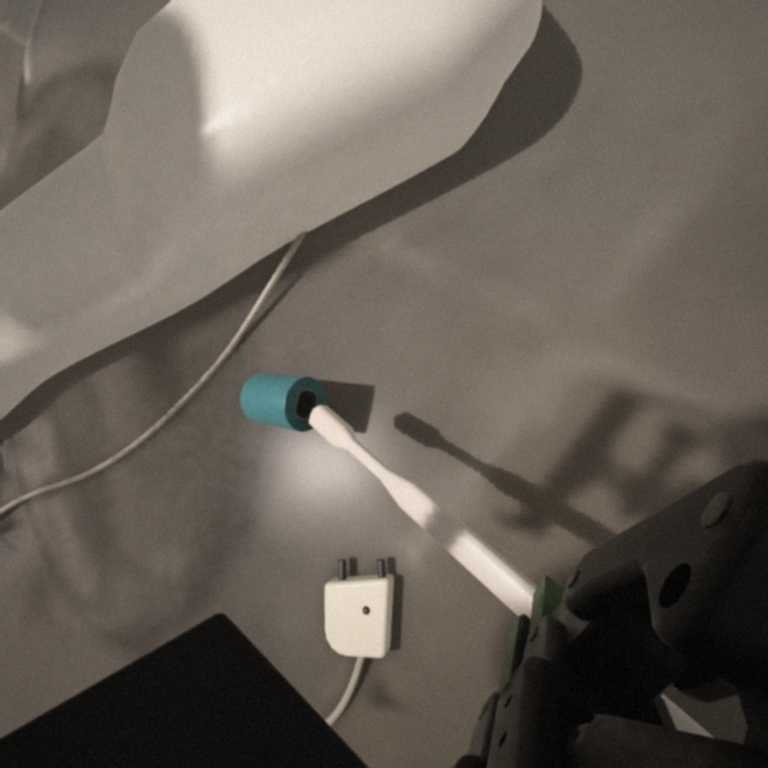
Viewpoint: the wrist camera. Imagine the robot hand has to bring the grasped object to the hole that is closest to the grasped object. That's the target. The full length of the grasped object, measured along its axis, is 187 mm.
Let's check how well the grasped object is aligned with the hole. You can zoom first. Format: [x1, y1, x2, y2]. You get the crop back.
[270, 340, 420, 490]
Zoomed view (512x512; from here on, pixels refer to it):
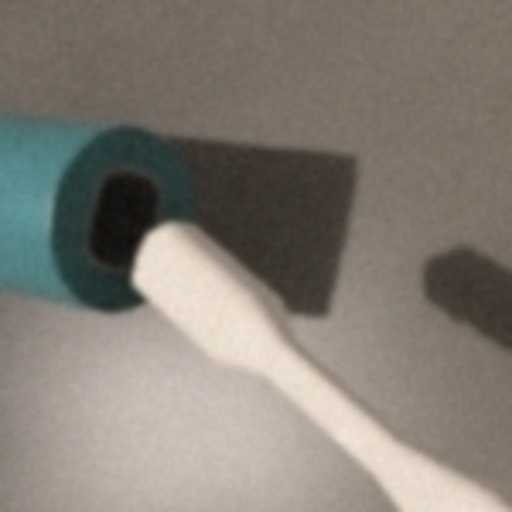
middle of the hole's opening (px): (125, 219)
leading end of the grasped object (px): (152, 244)
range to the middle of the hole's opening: 23.2 cm
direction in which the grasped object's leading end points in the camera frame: [-0.66, -0.46, 0.59]
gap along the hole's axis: 15 mm
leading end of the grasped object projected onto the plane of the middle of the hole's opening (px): (85, 233)

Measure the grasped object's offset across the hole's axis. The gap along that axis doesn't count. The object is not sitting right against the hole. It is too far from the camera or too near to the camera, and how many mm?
Too near to the camera, by 8 mm.

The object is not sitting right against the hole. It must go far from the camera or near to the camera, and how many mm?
Far from the camera, by 8 mm.

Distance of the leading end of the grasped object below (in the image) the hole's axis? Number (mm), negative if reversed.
+3

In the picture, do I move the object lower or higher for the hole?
Move it higher in the picture.

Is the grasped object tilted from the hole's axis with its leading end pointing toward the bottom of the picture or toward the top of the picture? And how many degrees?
24 degrees up

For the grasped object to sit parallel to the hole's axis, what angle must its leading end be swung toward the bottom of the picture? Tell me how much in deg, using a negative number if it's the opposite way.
+24
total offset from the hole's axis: 8 mm
